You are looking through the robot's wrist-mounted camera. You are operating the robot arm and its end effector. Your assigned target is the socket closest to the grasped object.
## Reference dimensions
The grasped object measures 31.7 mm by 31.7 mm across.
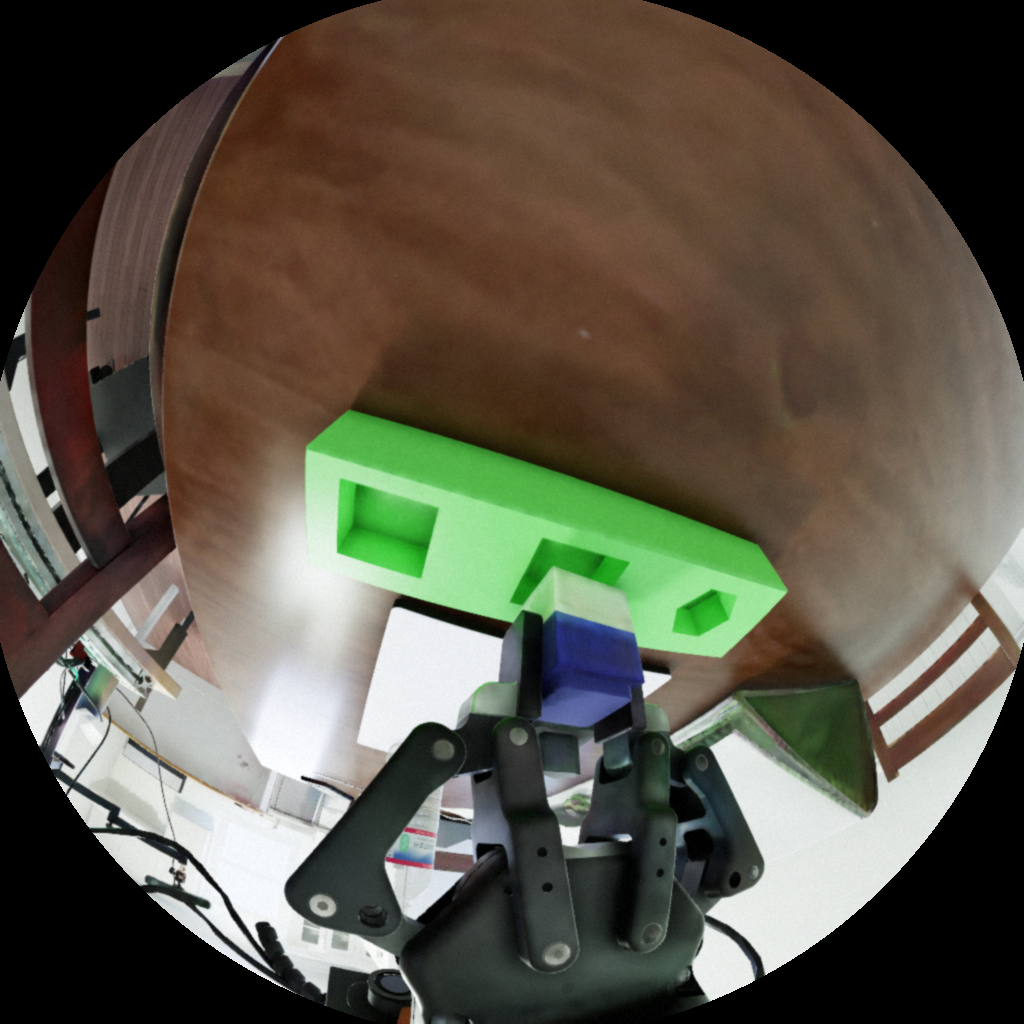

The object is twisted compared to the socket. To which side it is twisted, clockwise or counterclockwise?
Clockwise
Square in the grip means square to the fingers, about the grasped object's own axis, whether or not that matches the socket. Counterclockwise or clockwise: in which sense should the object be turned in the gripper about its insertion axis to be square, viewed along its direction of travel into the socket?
Counterclockwise
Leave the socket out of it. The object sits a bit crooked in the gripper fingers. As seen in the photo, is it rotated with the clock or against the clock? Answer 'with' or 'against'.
with
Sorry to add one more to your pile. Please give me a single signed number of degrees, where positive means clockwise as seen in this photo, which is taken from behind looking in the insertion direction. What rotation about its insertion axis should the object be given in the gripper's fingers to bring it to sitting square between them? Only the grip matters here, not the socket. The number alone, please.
-3
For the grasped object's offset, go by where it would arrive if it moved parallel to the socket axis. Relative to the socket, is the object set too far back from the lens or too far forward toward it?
Too far back from the lens, 8.5 mm.
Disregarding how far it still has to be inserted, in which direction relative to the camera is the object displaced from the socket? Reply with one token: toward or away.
away
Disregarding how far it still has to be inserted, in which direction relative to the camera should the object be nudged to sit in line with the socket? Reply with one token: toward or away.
toward
